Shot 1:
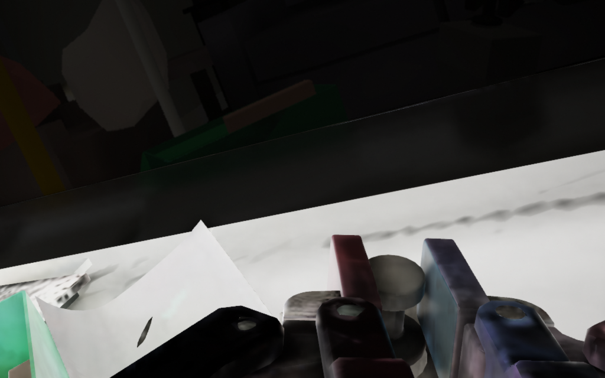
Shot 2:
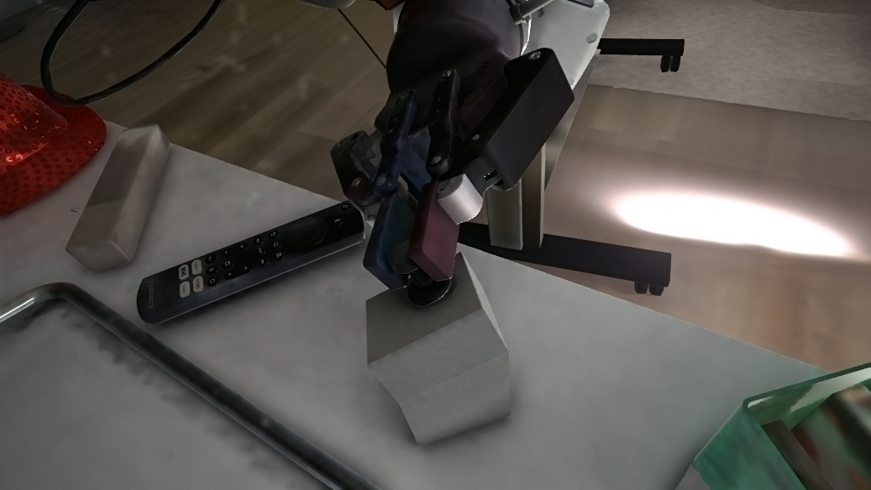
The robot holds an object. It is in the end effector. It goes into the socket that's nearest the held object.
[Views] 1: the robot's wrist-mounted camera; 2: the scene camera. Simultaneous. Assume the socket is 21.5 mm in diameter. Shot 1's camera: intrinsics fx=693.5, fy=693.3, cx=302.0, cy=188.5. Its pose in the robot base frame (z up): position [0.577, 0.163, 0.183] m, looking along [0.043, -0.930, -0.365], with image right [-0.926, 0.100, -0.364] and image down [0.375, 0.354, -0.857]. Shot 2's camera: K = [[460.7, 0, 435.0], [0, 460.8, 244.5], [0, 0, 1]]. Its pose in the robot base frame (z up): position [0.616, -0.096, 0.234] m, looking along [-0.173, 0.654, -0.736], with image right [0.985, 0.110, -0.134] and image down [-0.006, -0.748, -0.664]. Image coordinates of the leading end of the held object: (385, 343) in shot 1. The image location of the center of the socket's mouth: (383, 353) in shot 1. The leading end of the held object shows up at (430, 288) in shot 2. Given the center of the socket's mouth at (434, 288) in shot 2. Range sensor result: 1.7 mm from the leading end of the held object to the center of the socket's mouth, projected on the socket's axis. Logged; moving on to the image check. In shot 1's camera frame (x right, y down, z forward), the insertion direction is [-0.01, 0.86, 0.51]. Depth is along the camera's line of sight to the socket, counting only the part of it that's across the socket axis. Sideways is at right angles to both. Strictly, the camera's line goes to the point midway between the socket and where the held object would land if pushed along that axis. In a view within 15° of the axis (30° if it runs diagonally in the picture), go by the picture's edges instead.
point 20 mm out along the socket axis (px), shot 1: (389, 290)
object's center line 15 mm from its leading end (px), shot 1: (389, 296)
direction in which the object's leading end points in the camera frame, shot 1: [-0.01, 0.86, 0.50]
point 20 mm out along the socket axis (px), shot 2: (412, 254)
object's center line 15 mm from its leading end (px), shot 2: (413, 263)
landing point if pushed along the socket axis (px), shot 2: (432, 291)
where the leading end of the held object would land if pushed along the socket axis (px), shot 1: (384, 348)
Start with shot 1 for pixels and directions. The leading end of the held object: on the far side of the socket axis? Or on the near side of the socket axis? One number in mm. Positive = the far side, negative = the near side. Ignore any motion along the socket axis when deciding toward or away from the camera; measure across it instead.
1.7
